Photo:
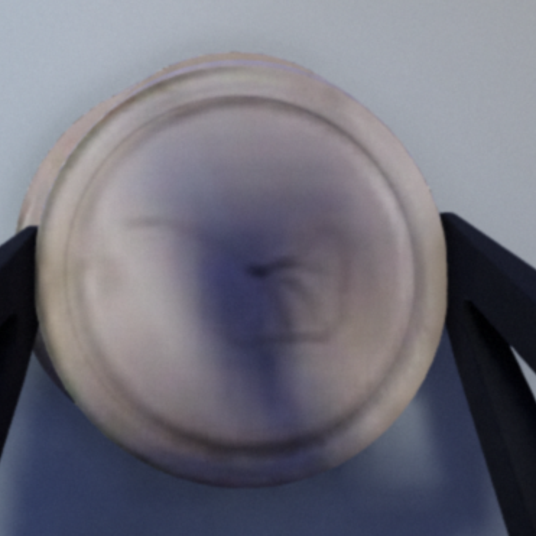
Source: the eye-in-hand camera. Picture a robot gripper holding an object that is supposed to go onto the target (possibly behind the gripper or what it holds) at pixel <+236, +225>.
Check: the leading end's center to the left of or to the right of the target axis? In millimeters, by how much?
0.3 mm right
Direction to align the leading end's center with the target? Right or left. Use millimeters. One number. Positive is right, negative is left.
-0.3
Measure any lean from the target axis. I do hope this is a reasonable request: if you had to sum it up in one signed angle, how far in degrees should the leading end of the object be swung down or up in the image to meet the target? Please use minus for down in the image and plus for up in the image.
-12°
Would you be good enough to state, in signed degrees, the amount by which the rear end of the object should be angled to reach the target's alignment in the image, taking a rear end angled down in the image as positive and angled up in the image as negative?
-12°
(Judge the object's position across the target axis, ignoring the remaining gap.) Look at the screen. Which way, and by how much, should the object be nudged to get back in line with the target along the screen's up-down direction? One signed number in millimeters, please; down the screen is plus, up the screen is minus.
-3.5 mm
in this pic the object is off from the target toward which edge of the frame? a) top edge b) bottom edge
b
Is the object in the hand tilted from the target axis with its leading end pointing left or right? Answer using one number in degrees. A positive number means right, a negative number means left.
+4
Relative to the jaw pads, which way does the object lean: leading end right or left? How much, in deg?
1° right
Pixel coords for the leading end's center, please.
[239, 253]
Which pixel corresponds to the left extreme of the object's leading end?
[48, 249]
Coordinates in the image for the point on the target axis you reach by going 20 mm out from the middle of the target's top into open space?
[241, 245]
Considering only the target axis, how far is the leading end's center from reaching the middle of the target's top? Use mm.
Can't tell exactly when looking along the axis: probably 5 to 19 mm. A side view would help.
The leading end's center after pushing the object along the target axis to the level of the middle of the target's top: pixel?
[237, 241]
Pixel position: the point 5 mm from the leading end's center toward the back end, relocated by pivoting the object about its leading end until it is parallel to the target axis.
[241, 259]
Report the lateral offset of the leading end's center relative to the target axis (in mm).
3.5
